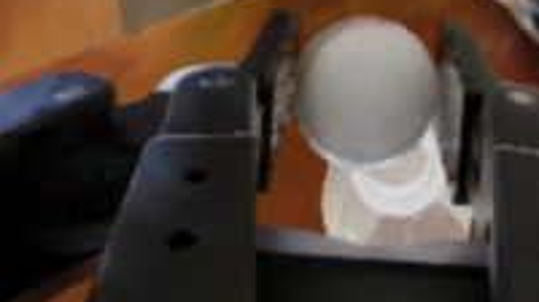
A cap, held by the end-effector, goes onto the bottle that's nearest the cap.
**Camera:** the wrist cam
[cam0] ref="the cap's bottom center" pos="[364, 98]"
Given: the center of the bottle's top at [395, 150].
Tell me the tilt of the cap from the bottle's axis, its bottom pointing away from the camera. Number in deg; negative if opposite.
15
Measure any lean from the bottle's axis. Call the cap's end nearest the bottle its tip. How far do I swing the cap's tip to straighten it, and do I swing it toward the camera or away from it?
15°, toward the camera
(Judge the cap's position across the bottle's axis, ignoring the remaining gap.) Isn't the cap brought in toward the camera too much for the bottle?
Yes
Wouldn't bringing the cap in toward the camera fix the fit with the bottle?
No
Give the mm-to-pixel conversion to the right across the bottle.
3.2
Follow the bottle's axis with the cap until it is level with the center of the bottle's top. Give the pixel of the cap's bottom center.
[386, 179]
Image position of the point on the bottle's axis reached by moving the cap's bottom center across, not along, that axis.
[377, 62]
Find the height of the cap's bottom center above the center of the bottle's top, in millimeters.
60.0
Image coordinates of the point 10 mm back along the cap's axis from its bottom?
[365, 90]
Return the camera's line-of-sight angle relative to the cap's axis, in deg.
10
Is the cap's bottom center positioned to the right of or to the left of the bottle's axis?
Left
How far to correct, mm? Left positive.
-4.8 mm
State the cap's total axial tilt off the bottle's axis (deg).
15
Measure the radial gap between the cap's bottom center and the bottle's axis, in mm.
9.2
